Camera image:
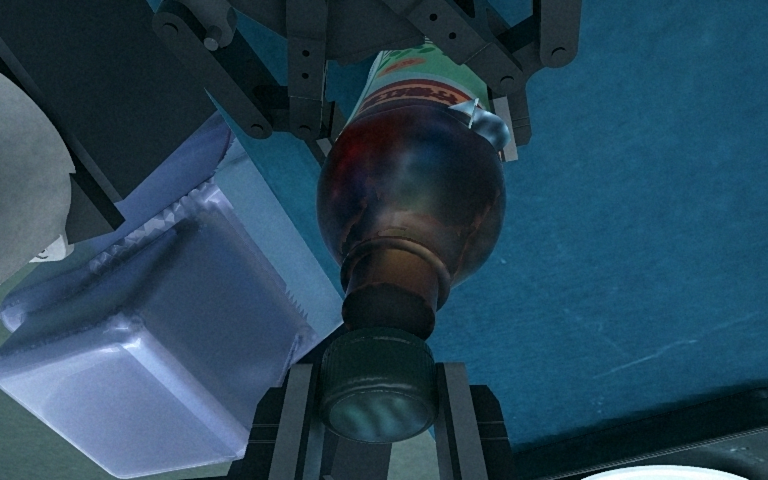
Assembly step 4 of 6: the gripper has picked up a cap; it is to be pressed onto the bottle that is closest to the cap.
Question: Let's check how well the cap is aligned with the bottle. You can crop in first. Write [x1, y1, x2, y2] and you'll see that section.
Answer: [290, 240, 490, 440]
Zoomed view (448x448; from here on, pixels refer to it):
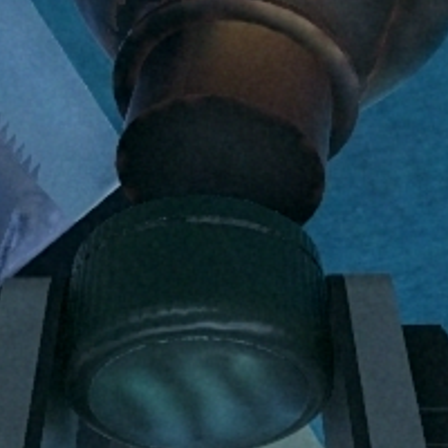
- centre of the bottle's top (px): (219, 174)
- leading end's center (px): (198, 272)
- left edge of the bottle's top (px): (115, 153)
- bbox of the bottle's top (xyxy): [115, 94, 325, 247]
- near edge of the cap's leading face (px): (215, 193)
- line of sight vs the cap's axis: 55°
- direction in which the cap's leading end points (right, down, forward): [-0.01, -0.67, 0.74]
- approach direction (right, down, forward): [0.14, -0.58, 0.80]
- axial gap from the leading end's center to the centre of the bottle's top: 10.4 mm
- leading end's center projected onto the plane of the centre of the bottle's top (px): (211, 206)
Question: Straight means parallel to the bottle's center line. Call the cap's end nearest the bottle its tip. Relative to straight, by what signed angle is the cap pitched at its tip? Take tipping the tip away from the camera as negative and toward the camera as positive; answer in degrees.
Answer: +4°
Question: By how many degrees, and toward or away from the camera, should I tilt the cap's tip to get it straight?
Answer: 4 degrees, away from the camera.
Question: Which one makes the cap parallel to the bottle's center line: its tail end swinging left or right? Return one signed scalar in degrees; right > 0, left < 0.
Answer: -10
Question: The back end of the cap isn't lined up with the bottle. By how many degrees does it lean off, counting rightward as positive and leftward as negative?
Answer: +10°
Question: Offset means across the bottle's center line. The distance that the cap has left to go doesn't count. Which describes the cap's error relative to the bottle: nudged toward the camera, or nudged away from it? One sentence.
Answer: It's nudged away from the camera.
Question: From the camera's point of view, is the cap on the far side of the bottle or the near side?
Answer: The far side
